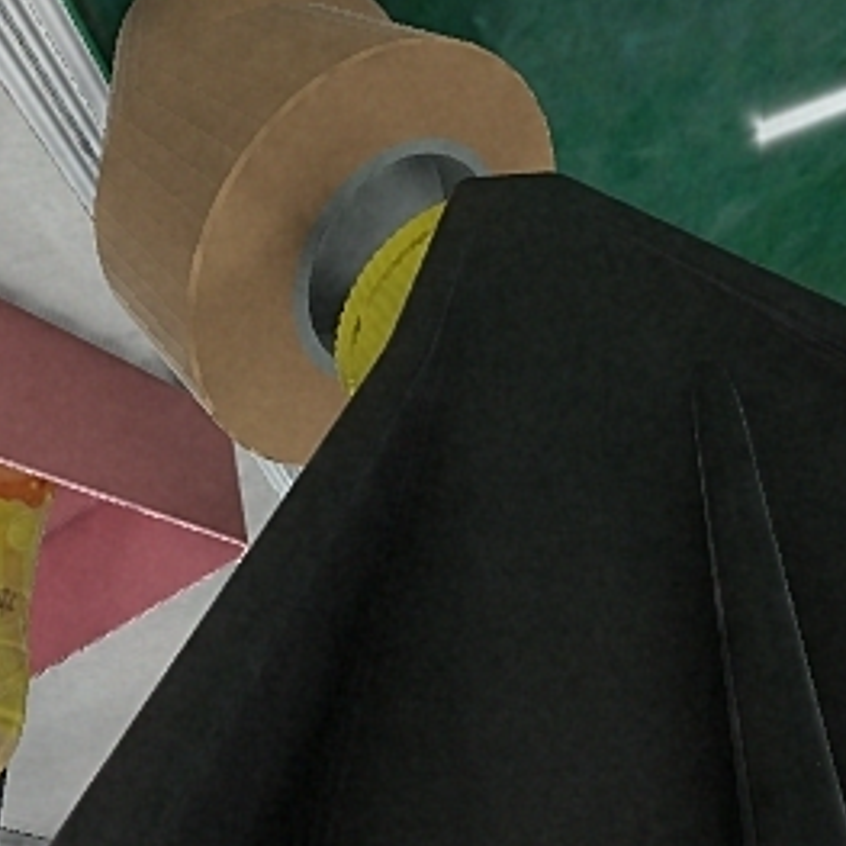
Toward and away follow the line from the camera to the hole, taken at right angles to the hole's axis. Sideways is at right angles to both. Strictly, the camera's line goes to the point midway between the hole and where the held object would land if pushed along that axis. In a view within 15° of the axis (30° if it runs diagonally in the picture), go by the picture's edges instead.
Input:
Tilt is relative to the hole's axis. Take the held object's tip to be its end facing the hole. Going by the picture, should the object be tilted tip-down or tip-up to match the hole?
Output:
tip-down
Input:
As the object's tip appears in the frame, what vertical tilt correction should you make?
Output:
Tip tilted down
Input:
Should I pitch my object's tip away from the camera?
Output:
No.
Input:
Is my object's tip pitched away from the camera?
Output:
Yes.
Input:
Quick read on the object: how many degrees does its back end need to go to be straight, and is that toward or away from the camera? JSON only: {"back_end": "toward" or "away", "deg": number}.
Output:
{"back_end": "away", "deg": 3}
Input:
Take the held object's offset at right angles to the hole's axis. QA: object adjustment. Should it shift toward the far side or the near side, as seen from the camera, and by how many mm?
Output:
Far side, 8 mm
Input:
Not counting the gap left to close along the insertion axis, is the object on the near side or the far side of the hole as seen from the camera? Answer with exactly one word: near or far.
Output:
near
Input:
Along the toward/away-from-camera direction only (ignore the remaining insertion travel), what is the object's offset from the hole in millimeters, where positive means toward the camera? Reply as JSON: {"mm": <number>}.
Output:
{"mm": 8}
